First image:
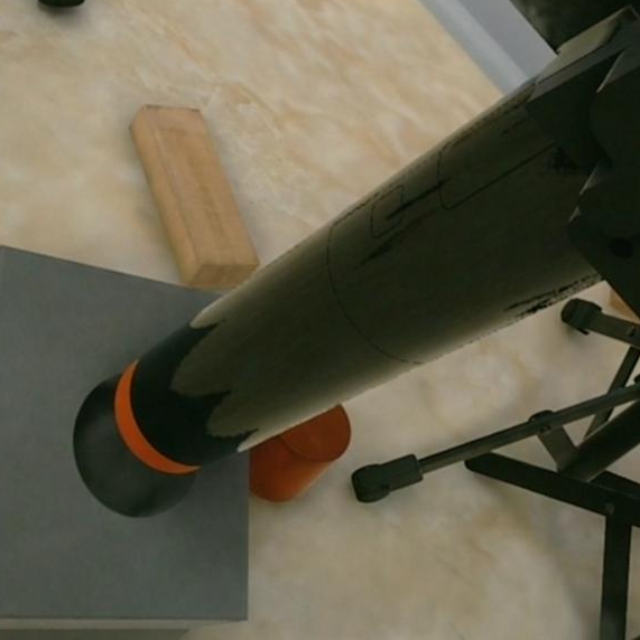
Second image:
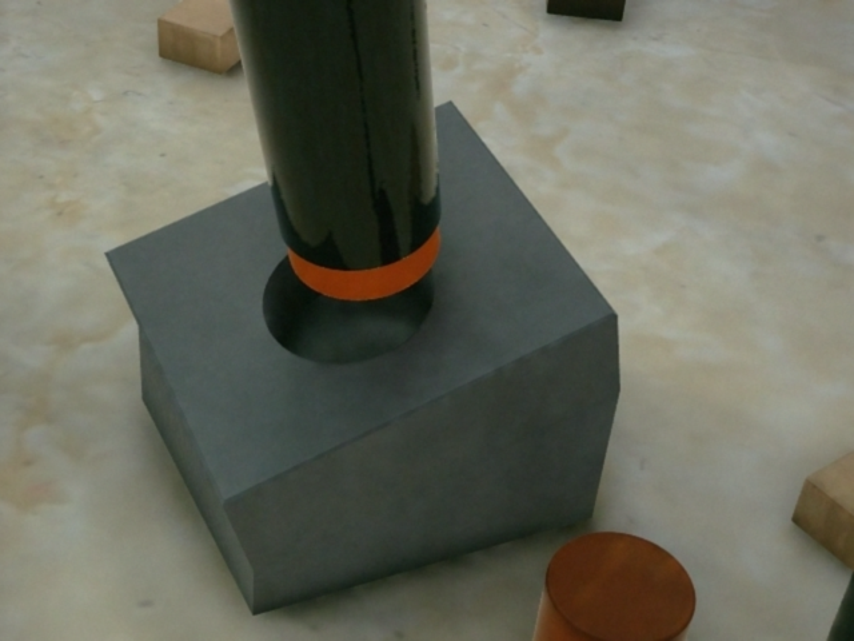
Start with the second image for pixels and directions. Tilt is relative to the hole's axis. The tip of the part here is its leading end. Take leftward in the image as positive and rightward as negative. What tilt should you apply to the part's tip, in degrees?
-4°
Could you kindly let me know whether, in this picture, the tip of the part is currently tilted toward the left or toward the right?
The tip is tilted toward the left.
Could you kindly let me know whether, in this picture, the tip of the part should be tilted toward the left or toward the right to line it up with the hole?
The tip should be tilted toward the right.
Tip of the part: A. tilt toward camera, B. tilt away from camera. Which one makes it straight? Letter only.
B
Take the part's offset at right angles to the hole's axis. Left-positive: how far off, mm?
-6 mm
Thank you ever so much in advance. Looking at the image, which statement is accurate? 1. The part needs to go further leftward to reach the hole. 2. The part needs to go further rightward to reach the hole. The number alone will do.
1
